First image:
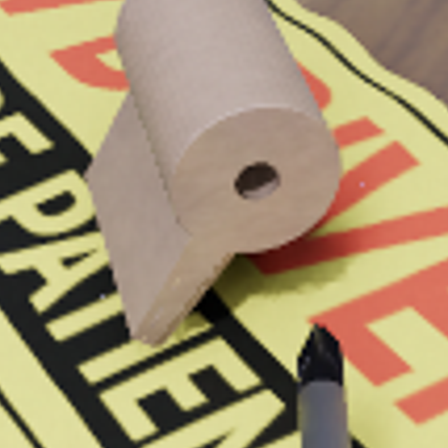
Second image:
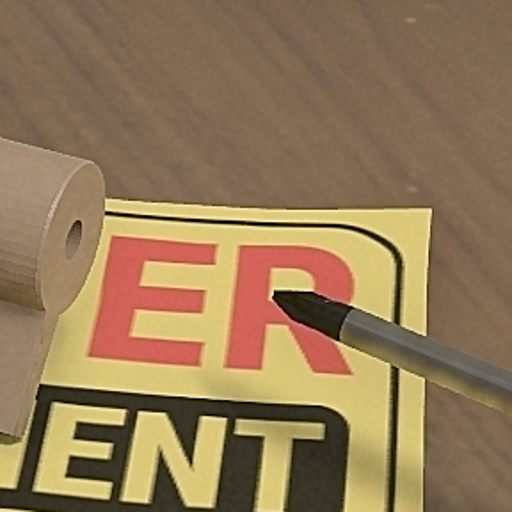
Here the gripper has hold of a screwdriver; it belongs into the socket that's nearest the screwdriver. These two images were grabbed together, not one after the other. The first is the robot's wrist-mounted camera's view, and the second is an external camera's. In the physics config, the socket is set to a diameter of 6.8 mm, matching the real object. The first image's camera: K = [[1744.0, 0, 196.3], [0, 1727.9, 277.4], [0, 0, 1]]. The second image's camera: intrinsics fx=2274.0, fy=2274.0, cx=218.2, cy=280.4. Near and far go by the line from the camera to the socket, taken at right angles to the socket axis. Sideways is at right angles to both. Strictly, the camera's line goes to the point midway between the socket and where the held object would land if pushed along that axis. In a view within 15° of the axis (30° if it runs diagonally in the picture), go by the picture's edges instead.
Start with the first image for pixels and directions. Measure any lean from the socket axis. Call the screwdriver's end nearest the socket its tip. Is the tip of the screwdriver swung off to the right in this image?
Yes.
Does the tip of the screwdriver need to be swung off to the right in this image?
No.
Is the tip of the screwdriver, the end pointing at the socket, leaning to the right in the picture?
Yes
